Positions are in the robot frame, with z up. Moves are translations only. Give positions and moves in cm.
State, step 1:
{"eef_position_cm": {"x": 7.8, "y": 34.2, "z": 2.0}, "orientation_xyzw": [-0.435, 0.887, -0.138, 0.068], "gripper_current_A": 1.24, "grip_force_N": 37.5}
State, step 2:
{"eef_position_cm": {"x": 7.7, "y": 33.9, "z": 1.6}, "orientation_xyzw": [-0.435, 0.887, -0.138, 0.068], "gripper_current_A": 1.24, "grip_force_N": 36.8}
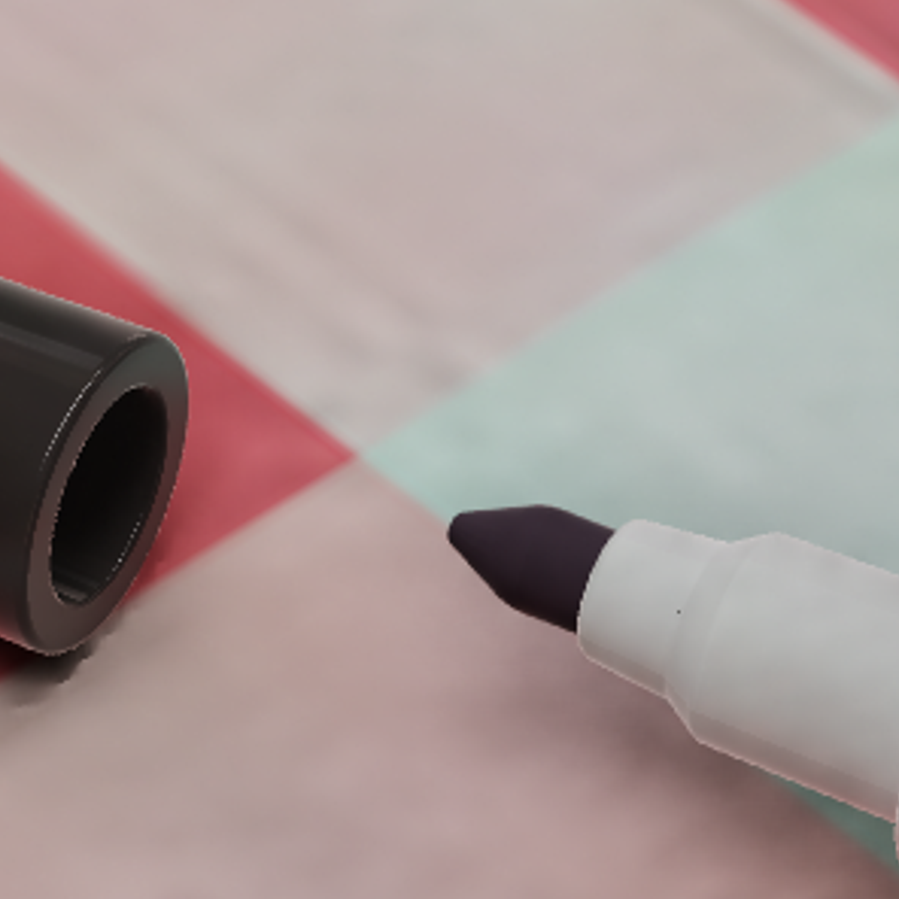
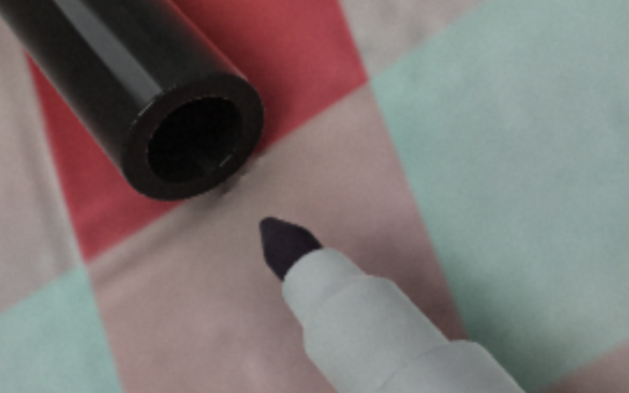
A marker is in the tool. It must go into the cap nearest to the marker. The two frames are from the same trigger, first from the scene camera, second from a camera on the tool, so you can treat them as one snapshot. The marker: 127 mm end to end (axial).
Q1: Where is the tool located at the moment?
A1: {"x": 7.7, "y": 33.9, "z": 1.6}
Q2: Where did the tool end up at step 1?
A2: {"x": 7.8, "y": 34.2, "z": 2.0}
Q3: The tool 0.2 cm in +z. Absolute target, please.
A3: {"x": 7.7, "y": 33.9, "z": 1.8}
